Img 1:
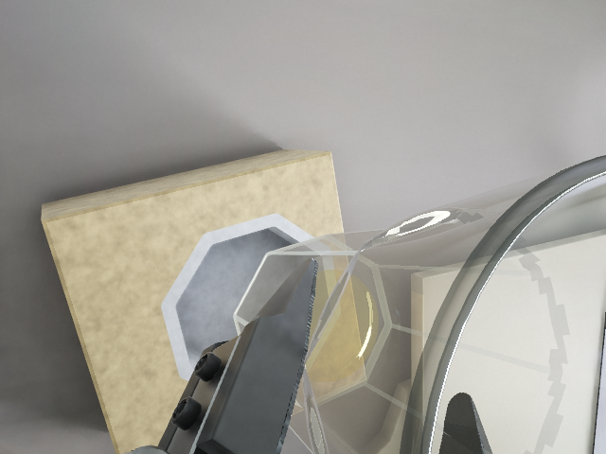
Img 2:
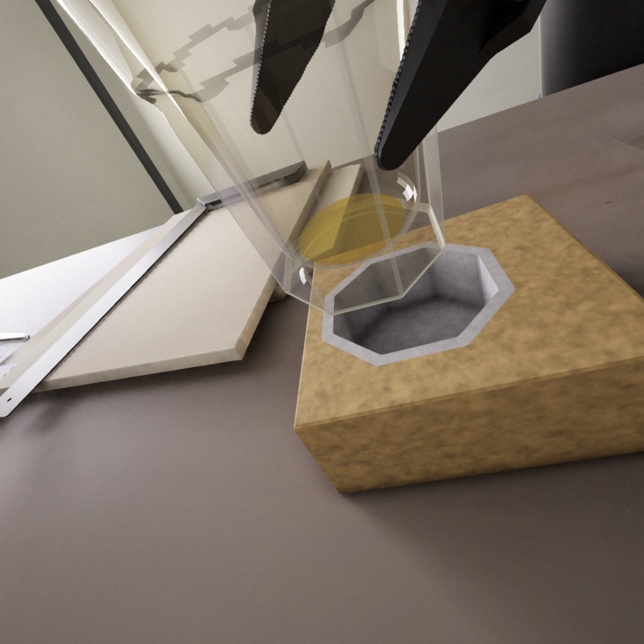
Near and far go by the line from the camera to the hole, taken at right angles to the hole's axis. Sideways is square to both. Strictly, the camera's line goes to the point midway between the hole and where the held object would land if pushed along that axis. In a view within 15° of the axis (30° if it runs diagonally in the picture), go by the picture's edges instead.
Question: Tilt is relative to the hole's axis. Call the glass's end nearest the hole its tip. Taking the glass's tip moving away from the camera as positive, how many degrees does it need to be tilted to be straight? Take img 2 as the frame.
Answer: -11°
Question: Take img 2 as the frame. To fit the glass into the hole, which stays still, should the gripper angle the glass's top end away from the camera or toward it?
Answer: Angle the top end 11 degrees away from the camera.
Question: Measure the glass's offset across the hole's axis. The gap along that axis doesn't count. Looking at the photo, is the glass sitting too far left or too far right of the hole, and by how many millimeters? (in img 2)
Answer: Too far left, 12.4 mm
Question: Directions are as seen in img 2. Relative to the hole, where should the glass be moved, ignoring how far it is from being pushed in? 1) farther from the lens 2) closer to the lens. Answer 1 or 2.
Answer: 2
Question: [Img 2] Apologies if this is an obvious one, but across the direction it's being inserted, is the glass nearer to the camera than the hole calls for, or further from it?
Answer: further
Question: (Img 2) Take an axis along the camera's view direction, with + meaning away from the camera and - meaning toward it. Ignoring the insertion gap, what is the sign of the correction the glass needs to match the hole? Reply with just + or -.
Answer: -
